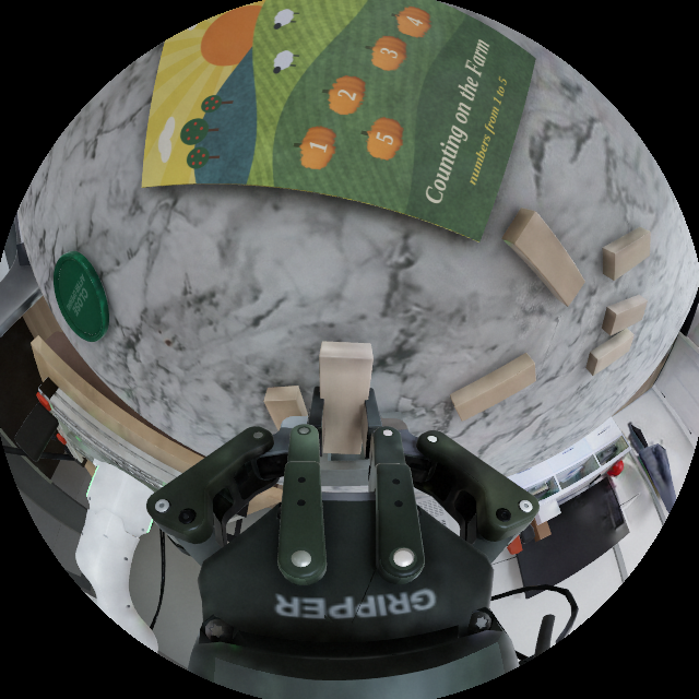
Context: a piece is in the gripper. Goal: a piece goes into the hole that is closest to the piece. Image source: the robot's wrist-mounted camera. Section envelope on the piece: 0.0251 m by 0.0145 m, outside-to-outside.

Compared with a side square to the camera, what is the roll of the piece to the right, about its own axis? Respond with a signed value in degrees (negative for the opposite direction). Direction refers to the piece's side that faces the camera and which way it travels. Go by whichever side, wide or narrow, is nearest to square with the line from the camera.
1
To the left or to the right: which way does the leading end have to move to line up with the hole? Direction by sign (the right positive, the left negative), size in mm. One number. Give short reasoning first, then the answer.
Leading end at [341, 445], hole at [348, 449]
Gap along the axis ≈ 16.0 mm
Pushed straight in, it lands at [344, 457]
Its miss has a component of 5.3 px to the left
Scale that way ≈ 1.38 px/mm
Offset = 5.3 / 1.38 = 3.8 mm
=> 3.8
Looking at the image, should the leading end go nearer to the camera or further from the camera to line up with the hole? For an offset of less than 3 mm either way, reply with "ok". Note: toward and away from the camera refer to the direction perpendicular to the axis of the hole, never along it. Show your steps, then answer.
Leading end at [341, 445], hole at [348, 449]
Gap along the axis ≈ 16.0 mm
Pushed straight in, it lands at [344, 457]
Its miss has a component of 6.5 px nearer to the camera
Scale that way ≈ 1.15 px/mm
Offset = 6.5 / 1.15 = 5.7 mm
=> Further
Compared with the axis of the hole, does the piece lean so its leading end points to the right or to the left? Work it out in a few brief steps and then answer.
Leading end at [341, 445]
50 mm back along its center line: [344, 389]
If it were straight, that would be at [331, 395]
The difference has a component of 13.8 px to the right
At about 1.88 px/mm, that's 13.8 / 1.88 = 7.3 mm
Its rear end leans asin(7.3 / 50) = 8° that way, so its leading end points to the left
=> Left
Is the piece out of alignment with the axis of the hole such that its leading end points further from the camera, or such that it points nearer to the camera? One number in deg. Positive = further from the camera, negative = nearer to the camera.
-4
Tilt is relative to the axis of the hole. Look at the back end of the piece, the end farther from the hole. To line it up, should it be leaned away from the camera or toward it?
Toward it
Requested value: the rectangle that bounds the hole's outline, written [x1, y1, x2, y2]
[327, 438, 368, 460]
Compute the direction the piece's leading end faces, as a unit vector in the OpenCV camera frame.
[-0.05, 0.86, 0.51]
